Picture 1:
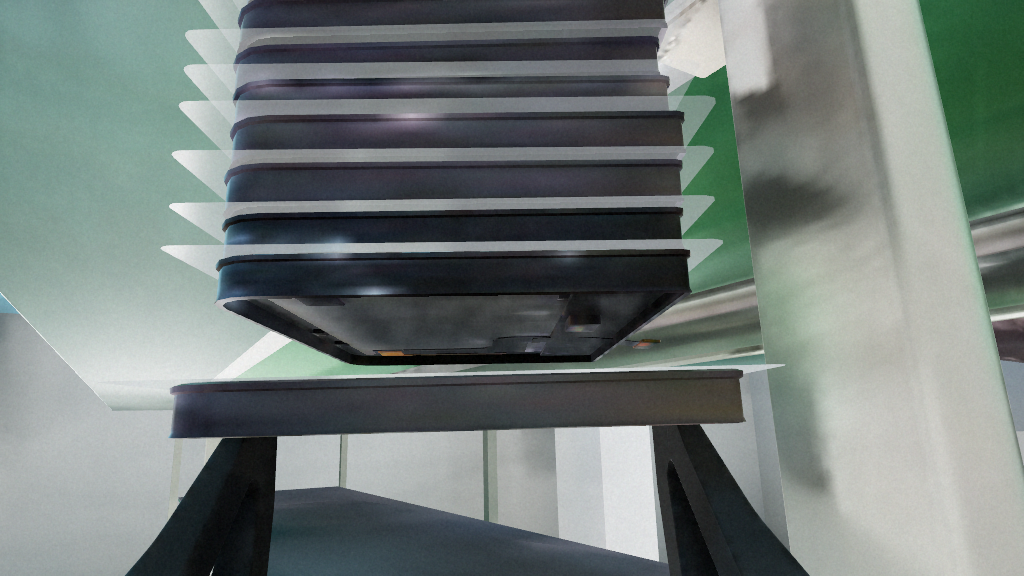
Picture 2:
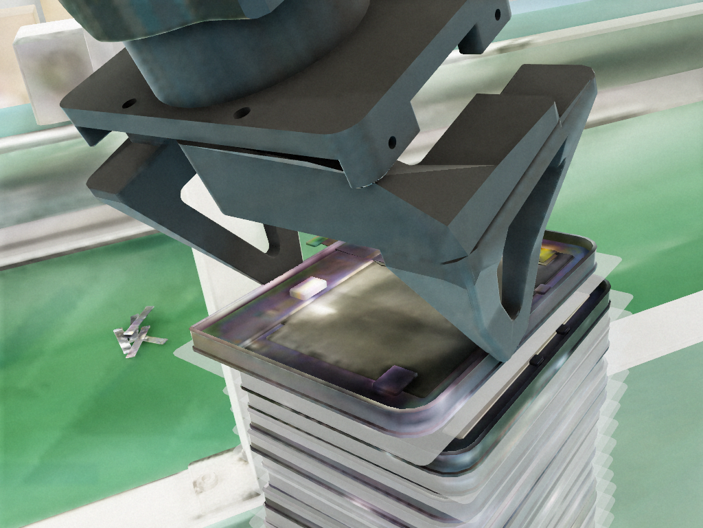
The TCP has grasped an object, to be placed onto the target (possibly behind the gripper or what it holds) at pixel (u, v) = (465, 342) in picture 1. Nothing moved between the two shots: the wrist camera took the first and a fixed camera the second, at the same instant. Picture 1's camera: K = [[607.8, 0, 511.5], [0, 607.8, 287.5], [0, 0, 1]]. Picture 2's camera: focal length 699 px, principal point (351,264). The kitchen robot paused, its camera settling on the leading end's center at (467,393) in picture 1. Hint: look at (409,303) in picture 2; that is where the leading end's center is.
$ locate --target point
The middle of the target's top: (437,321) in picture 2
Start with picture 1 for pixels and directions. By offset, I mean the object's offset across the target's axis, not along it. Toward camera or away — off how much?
15 mm toward the camera.
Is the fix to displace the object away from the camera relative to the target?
Yes
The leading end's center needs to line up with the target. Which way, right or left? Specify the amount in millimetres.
0 mm
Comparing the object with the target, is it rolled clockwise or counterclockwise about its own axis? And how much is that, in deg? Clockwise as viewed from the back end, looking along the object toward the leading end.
Clockwise, 0.6°
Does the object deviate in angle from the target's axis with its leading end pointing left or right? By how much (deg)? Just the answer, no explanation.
Left, 0.1°
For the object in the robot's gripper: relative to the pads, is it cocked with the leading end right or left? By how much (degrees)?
Right, 0.6°
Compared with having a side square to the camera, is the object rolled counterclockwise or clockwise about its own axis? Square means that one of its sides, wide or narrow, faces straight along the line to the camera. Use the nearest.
Counterclockwise
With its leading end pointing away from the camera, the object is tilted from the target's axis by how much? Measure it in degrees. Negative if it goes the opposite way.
-0.6
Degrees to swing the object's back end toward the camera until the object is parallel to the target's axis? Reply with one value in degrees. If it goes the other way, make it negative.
0.6
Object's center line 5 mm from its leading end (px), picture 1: (467,414)
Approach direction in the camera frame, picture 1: [-0.03, -0.97, 0.23]
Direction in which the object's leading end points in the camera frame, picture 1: [-0.03, -0.98, 0.22]
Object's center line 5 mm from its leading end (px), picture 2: (408,290)
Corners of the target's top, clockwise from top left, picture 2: (233,369), (423,237), (620,277), (460,465)
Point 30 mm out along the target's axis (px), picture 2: (432,247)
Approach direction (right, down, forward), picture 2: [0.11, 0.89, 0.44]
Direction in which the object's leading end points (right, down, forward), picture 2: [0.11, 0.90, 0.43]
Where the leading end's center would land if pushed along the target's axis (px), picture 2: (412,339)
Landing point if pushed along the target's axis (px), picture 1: (466,334)
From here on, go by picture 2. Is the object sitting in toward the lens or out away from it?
in
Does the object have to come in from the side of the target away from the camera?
No
